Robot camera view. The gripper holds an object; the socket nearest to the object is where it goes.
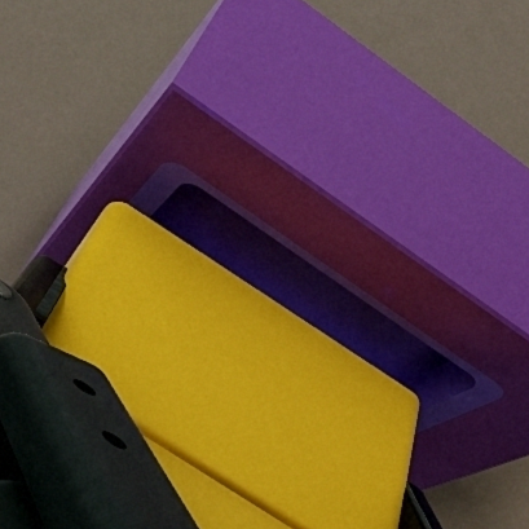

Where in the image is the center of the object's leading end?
x=226, y=351

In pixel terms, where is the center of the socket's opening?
x=293, y=314

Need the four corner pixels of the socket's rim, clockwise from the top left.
x=186, y=178, x=482, y=383, x=381, y=427, x=117, y=251

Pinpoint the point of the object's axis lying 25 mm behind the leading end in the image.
x=187, y=455

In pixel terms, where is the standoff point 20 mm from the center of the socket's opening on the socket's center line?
x=252, y=404

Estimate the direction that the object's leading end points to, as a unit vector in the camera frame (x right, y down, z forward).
[0.25, -0.56, 0.79]

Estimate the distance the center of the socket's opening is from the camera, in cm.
19.8 cm

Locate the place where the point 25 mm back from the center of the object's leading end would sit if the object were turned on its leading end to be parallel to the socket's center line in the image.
x=166, y=476

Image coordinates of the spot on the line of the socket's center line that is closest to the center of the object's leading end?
x=263, y=380

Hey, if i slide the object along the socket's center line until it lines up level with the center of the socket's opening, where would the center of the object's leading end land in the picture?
x=258, y=286

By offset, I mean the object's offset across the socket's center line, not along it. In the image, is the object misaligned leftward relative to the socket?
Yes

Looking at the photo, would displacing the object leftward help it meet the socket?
No

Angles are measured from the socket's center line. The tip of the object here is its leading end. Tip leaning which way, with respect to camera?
Away from the camera.

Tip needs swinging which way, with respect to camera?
Toward the camera.

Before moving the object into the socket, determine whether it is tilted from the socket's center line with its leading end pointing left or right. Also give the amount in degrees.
left, 4 degrees

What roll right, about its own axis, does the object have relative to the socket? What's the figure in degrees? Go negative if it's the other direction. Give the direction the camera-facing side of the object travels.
-2

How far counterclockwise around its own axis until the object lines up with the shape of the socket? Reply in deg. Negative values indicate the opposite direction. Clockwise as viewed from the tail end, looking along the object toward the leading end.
-2

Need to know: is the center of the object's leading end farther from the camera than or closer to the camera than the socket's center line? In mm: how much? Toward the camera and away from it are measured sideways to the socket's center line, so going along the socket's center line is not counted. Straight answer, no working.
closer, 3.5 mm

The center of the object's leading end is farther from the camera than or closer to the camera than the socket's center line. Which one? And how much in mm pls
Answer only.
closer, 3.5 mm

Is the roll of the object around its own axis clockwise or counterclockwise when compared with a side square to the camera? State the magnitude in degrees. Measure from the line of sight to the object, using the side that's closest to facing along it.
clockwise, 16 degrees
